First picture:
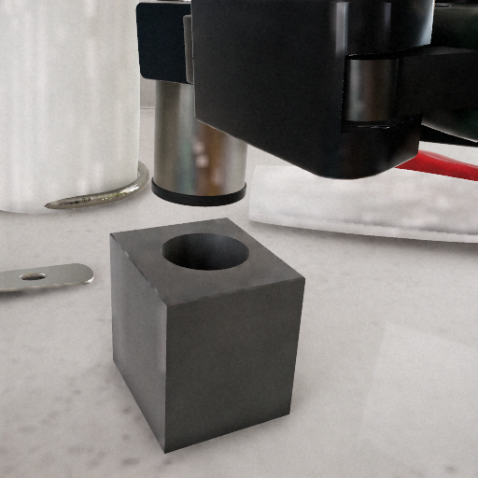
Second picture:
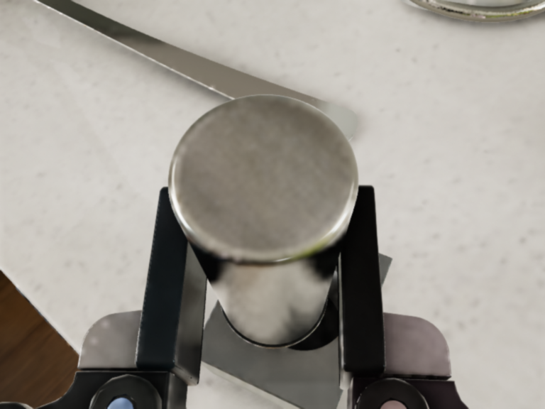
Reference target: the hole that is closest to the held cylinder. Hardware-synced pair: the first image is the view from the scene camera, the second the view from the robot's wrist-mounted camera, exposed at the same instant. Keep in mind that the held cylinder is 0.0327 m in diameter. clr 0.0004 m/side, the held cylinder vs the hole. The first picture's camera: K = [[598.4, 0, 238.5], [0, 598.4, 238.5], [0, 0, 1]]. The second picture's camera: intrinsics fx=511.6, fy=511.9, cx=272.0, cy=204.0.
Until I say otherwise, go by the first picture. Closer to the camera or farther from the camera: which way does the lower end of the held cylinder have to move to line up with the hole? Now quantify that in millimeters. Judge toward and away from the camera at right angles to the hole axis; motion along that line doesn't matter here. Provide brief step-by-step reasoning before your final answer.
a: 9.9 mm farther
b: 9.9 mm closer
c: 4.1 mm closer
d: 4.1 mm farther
The first picture: leading end at [198, 190], hole at [205, 250]
The second picture: leading end at [273, 294], hole at [303, 302]
Let g be the gap along the axis, d the offset away from the first picture's camera, and s the offset to the right in the first picture
s ≈ -3.2 mm
In the first picture it looks 20.5 mm out along the axis: 0.91 g + 0.42 d = 20.5
In the second picture it looks -9.2 mm across the axis (right is positive): 0.7 d + 0.72 s = -9.2
Solving: g = 27.1 mm, d = -9.9 mm
Answer: a

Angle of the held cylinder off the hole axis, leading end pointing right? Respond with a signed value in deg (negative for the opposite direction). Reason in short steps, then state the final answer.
Leading end at [198, 190]
20 mm back along its center line: [201, 133]
If it were straight, that would be at [200, 134]
The difference has a component of 0.8 px right
At about 3.01 px/mm, that's 0.8 / 3.01 = 0.3 mm
Its back end leans asin(0.3 / 20) = 1° that way, so its leading end points left
Answer: -1
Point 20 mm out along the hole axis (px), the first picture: [207, 200]
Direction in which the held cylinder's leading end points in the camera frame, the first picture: [-0.07, 0.92, 0.39]
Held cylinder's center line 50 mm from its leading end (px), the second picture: [268, 237]
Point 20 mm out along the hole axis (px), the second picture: [304, 287]
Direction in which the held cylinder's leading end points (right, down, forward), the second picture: [0.02, 0.41, 0.91]
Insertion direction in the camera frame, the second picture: [0.04, 0.41, 0.91]
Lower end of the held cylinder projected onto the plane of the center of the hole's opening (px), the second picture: [276, 313]
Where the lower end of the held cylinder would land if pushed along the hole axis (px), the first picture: [196, 261]

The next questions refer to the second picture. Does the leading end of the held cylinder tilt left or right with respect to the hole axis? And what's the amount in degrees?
Left, 1°
